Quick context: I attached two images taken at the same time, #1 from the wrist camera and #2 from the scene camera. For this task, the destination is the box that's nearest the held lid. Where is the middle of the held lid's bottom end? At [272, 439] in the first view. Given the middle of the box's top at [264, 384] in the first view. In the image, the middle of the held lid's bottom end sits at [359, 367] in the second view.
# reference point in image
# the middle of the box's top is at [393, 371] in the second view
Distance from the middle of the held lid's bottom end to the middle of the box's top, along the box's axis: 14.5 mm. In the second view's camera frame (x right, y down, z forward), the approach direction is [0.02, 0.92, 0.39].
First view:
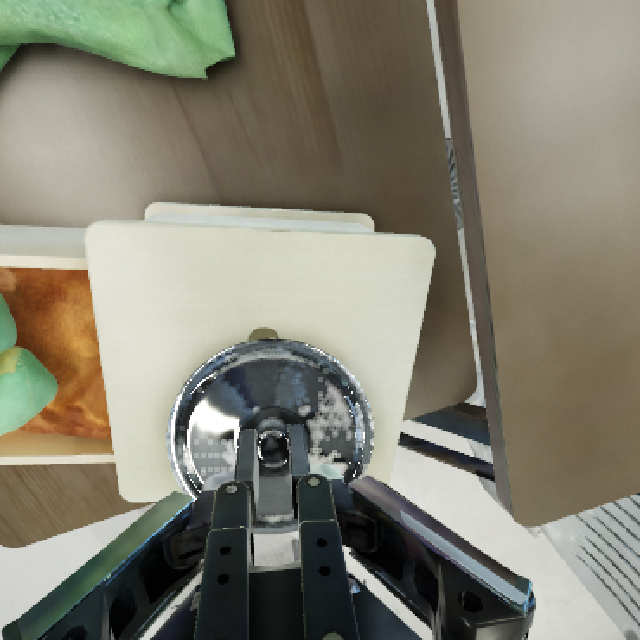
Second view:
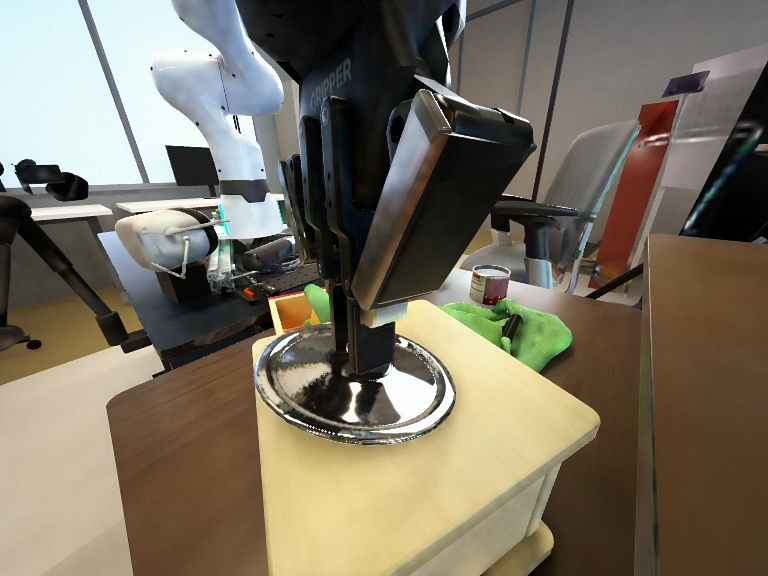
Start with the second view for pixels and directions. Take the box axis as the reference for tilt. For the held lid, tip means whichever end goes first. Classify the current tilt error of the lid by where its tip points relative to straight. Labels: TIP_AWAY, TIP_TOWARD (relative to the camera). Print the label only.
TIP_TOWARD
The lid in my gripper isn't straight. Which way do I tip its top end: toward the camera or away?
Toward the camera.
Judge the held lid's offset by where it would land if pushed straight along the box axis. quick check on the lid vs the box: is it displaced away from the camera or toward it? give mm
toward the camera, 12.7 mm
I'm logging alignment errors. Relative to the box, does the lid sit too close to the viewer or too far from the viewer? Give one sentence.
It sits too close to the viewer.
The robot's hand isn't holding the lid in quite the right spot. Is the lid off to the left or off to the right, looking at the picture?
It's off to the left.
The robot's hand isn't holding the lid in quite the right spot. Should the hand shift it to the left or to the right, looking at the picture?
It should shift it to the right.
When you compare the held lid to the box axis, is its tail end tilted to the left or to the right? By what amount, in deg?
Right, 12 degrees
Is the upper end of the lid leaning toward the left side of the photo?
No
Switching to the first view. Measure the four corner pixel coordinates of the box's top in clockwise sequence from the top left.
[79, 220], [440, 237], [388, 494], [120, 504]
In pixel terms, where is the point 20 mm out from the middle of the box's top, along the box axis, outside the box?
[266, 406]
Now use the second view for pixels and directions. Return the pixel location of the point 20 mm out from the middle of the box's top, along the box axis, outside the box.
[393, 342]
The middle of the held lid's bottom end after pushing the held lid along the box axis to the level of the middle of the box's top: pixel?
[360, 388]
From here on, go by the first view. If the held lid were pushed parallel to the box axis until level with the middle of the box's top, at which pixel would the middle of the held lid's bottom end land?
[270, 422]
